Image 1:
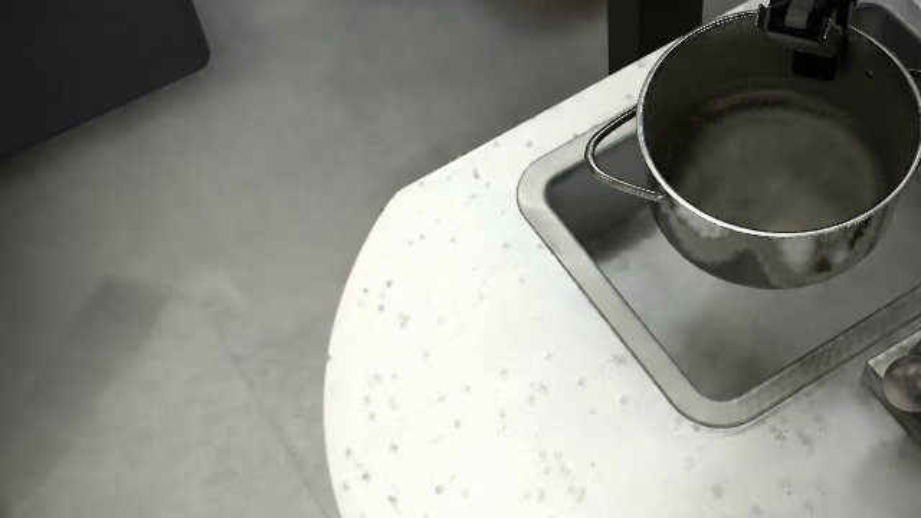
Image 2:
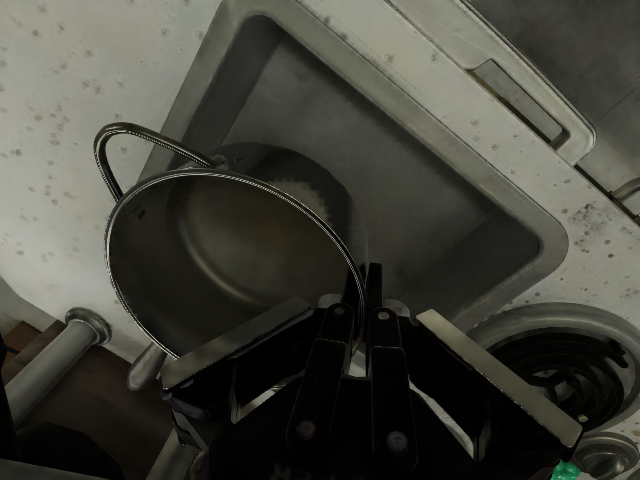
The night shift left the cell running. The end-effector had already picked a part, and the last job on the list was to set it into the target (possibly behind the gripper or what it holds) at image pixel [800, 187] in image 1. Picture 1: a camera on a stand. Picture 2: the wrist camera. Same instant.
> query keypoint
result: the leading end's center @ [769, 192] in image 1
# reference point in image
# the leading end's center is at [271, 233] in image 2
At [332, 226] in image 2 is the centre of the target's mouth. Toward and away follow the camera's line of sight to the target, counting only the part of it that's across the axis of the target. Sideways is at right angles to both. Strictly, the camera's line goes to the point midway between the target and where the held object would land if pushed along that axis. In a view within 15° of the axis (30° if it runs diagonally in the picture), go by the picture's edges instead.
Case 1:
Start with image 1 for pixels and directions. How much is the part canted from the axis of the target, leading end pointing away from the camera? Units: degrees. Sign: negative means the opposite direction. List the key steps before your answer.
Leading end at [769, 192]
50 mm back along its center line: [777, 131]
If it were straight, that would be at [777, 129]
The difference has a component of 1.8 px nearer to the camera
At about 1.73 px/mm, that's 1.8 / 1.73 = 1.0 mm
Its rear end leans asin(1.0 / 50) = 1° that way, so its leading end points further from the camera
So: 1
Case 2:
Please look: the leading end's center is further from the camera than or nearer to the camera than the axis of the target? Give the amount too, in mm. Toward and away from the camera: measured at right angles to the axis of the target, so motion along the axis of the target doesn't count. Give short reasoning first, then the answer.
Image 1: leading end at [769, 192], target at [800, 187]
Image 2: leading end at [271, 233], target at [332, 226]
Let g be the gap along the axis, d the offset away from image 1's camera, and s the offset to the right in image 1
s ≈ -15.0 mm
In image 1 it looks -4.9 mm out along the axis: 0.58 g + 0.81 d + 0.01 s = -4.9
In image 2 it looks 16.1 mm out along the axis: 0.5 g - 0.37 d + 0.78 s = 16.1
Solving: g = 33.5 mm, d = -29.9 mm
So: nearer, 29.9 mm
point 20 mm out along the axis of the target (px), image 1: [804, 164]
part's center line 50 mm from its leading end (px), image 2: [240, 283]
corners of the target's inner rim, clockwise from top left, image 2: [250, 1], [551, 249], [384, 368], [146, 207]
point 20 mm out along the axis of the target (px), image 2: [327, 241]
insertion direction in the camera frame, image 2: [0.19, -0.50, 0.84]
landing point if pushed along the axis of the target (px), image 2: [286, 209]
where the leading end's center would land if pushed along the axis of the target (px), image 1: [764, 230]
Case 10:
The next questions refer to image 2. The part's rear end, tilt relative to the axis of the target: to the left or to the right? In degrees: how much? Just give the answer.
left, 1°
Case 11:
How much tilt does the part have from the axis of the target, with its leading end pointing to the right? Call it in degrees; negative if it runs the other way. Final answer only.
1
